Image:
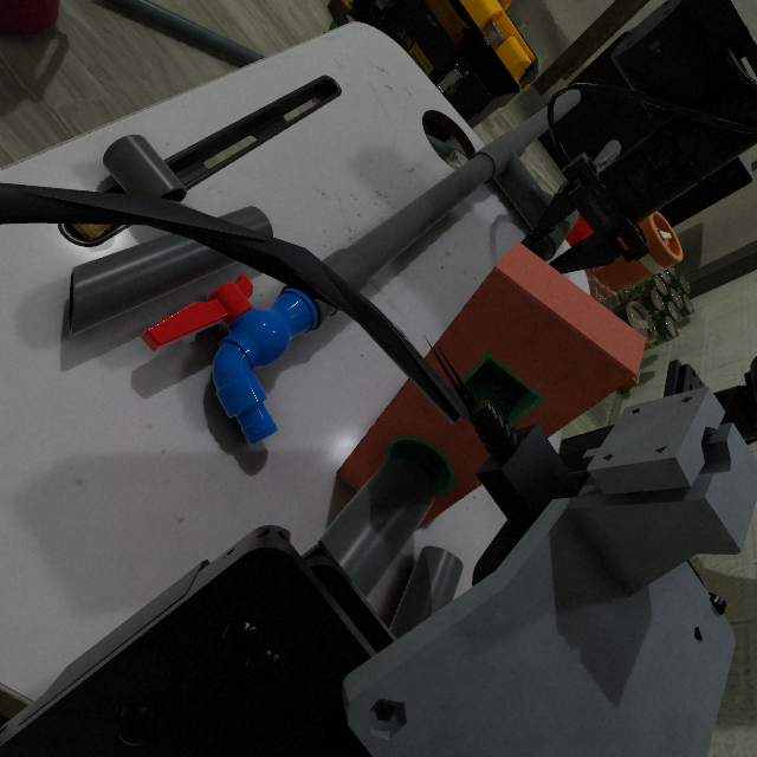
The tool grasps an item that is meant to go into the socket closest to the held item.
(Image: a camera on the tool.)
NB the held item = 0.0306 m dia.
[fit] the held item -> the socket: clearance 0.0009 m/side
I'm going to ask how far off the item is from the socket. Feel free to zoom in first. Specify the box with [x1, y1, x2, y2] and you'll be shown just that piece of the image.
[290, 430, 500, 640]
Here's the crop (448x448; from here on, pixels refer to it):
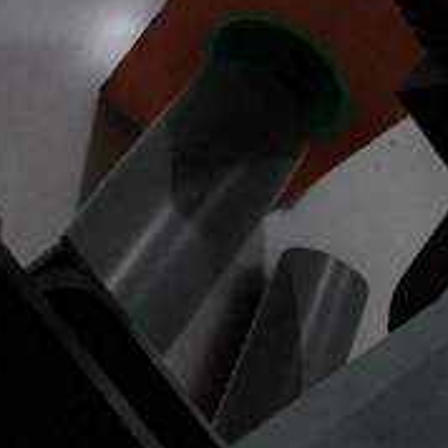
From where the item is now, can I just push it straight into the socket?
Not yet. Tilt the item's back end 3.1 deg right and 5.8 deg away from the camera, pivoting on its leading end. Shift the item 5.9 mm toward the camera. Then slide it straight in.
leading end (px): x=251, y=114
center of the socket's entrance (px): x=275, y=75
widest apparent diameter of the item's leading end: 135 px
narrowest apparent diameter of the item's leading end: 85 px
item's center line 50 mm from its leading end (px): x=125, y=277
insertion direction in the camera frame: [0.51, -0.55, 0.66]
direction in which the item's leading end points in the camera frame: [0.52, -0.46, 0.72]
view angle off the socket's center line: 53.8 deg
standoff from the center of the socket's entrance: 8.3 mm
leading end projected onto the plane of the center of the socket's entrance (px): x=267, y=88
